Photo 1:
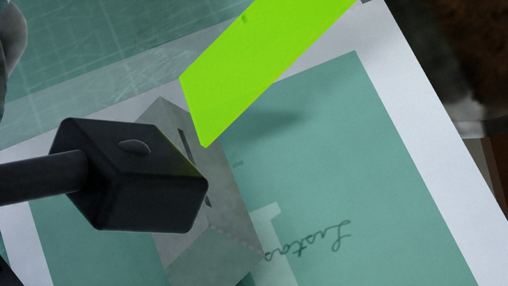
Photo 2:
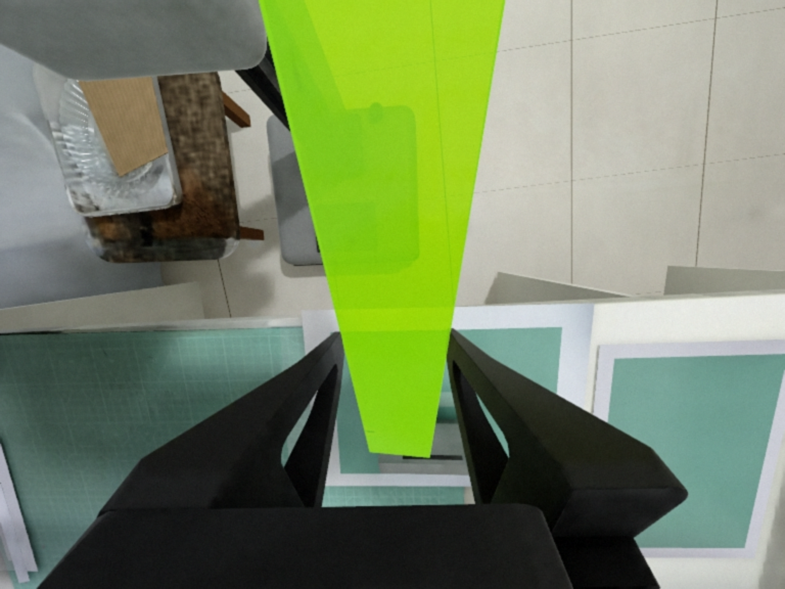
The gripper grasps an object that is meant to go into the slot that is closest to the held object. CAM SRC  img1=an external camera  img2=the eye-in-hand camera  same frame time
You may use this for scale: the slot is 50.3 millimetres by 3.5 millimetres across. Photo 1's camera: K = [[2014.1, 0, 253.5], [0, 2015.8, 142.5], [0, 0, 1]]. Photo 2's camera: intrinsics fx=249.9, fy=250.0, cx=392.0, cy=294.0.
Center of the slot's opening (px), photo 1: (194, 166)
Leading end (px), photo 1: (191, 112)
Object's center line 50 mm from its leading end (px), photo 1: (271, 32)
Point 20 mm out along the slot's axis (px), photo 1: (225, 135)
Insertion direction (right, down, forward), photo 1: [-0.67, 0.67, 0.33]
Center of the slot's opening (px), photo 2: (432, 457)
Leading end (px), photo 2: (399, 453)
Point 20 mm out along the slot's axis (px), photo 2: (433, 448)
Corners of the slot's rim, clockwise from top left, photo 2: (402, 454), (462, 455), (462, 460), (402, 459)
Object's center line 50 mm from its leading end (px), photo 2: (398, 426)
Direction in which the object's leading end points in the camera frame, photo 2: [0.03, 0.77, 0.63]
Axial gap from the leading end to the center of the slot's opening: 8.5 mm
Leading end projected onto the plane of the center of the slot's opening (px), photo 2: (399, 456)
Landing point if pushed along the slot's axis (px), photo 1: (178, 125)
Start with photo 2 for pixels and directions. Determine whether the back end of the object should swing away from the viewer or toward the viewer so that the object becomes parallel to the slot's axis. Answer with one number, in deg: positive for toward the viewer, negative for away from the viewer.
1
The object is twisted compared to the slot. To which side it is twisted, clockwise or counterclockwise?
Clockwise
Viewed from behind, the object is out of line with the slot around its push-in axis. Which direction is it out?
Clockwise
